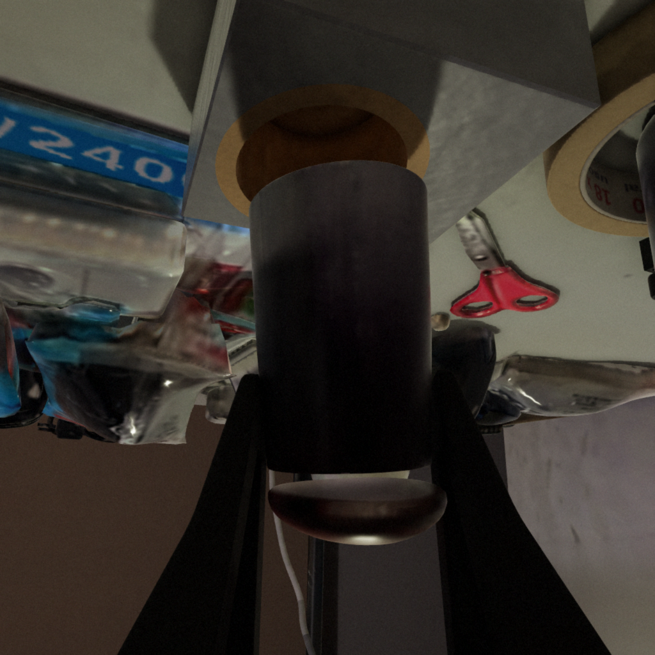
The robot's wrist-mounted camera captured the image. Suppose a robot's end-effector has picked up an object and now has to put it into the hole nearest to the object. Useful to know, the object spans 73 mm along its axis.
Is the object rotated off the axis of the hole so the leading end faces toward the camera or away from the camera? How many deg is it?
9 deg toward

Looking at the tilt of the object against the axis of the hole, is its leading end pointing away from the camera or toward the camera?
toward

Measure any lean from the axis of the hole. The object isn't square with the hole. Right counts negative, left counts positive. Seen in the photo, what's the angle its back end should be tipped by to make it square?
3°

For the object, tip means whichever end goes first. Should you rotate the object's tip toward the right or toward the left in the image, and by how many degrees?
Toward the right, 3°

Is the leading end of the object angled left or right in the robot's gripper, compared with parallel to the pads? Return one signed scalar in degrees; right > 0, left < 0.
-1

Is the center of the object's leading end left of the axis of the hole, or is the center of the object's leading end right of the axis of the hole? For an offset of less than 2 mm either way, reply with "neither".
right

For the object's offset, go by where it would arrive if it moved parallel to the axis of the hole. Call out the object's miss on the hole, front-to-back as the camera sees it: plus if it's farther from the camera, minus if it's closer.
-5.9 mm

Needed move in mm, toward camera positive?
-5.9 mm

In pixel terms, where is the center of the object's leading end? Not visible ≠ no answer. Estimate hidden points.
(335, 207)

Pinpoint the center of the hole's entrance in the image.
(319, 174)

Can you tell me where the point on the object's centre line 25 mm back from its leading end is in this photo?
(340, 313)

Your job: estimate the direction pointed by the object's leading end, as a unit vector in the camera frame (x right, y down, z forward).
[-0.04, -0.99, 0.16]

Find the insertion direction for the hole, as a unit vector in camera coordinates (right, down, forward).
[0.02, -0.95, 0.31]

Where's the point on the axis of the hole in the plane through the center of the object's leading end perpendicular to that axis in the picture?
(318, 220)

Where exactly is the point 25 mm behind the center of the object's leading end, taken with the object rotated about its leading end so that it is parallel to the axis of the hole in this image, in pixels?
(333, 308)

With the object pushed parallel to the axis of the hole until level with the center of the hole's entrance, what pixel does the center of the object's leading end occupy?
(336, 160)
